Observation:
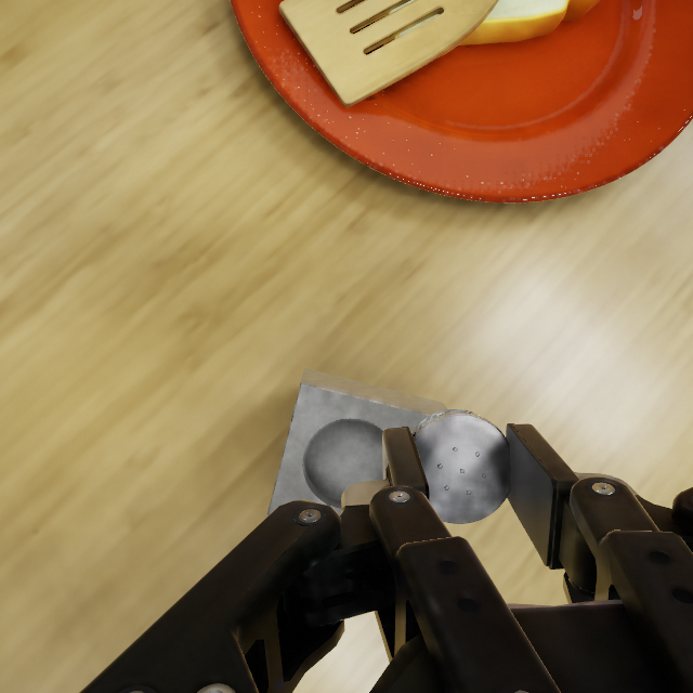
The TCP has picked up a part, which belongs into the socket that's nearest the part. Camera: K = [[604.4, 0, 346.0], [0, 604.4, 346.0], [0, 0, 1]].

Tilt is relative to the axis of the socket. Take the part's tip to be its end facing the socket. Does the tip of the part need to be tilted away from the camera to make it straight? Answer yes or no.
no
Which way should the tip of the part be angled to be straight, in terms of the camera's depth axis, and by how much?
Toward the camera, 8°
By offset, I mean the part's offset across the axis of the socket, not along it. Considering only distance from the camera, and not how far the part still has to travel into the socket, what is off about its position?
It is too close to the camera
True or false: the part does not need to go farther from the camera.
False
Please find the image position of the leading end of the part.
(454, 462)
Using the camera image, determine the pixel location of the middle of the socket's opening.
(350, 464)
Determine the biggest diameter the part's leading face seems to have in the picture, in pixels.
107
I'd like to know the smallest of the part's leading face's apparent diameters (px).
105
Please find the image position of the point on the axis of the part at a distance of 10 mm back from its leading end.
(462, 470)
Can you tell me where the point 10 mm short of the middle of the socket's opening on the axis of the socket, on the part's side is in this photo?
(350, 475)
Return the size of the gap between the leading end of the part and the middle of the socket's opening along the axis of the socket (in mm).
33.7
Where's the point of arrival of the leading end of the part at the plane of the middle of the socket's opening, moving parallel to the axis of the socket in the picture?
(435, 427)
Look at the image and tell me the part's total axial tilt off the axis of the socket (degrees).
9
